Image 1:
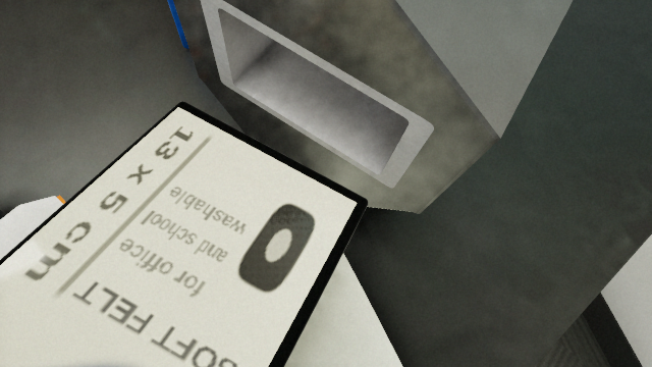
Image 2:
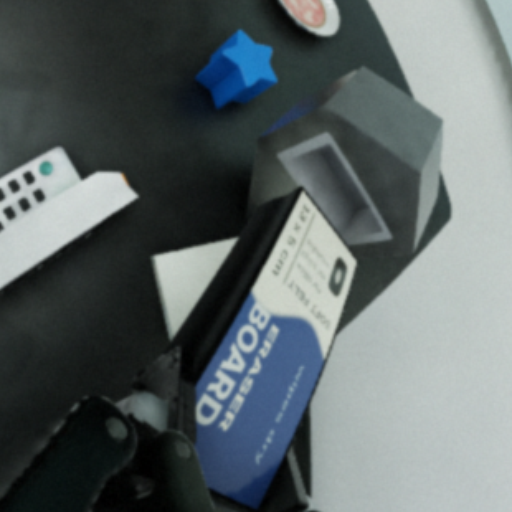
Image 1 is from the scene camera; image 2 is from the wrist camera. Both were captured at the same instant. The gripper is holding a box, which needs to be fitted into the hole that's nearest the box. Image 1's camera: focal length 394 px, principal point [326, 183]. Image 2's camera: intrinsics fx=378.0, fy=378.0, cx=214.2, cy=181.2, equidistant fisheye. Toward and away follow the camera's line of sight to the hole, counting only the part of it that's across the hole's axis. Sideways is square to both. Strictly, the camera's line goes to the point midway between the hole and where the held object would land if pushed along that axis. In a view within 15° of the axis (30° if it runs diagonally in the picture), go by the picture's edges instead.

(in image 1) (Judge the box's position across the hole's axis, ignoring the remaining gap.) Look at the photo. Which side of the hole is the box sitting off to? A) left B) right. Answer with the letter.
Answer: B
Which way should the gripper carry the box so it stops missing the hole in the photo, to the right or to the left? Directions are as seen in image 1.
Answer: It should carry it to the left.
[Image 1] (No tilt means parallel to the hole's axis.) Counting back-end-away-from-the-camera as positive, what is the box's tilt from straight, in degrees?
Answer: -14 degrees
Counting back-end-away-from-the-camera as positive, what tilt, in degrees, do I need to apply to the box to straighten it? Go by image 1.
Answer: 14 degrees
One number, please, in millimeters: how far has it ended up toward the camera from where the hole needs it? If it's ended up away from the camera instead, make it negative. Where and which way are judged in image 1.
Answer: -3.7 mm
